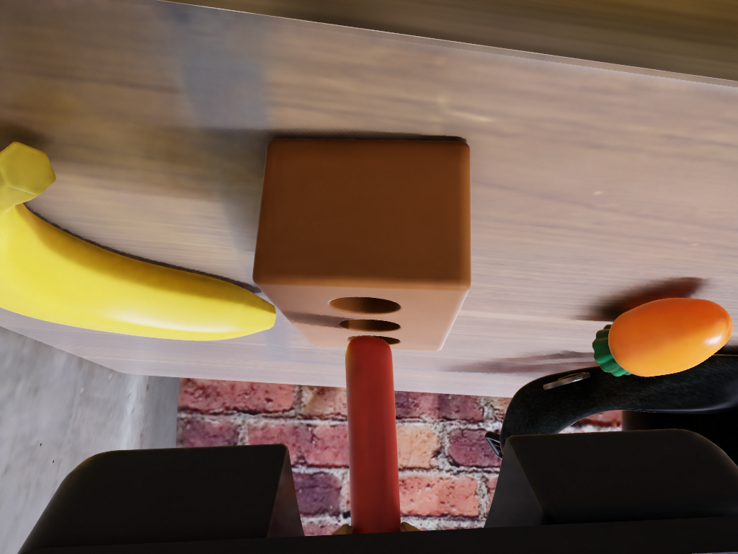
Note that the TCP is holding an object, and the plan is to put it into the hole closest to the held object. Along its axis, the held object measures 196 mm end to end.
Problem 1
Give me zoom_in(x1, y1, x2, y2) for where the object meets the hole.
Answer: zoom_in(230, 234, 550, 554)
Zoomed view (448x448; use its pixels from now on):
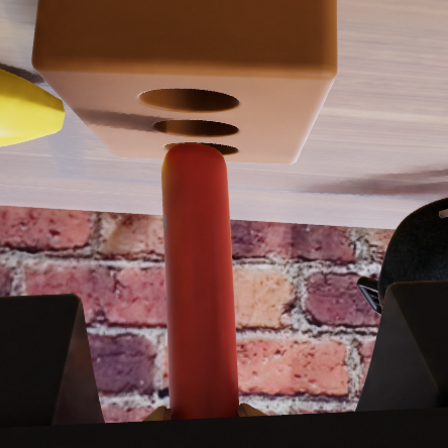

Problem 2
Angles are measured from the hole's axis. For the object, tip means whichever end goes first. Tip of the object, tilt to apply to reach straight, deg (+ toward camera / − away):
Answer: 16°

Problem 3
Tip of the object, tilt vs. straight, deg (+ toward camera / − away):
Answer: -16°

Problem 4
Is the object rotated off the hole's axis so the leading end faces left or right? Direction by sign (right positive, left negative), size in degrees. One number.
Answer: -1

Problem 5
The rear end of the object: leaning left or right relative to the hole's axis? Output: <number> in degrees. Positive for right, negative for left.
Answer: 1
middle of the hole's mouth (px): (195, 128)
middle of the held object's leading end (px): (193, 148)
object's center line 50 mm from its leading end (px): (184, 376)
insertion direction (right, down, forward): [0.05, -0.96, 0.29]
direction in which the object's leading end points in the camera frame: [0.03, -0.84, 0.54]
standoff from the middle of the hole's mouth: 4.8 mm
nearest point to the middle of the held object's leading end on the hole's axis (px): (194, 148)
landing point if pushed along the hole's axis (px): (194, 128)
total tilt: 16 deg
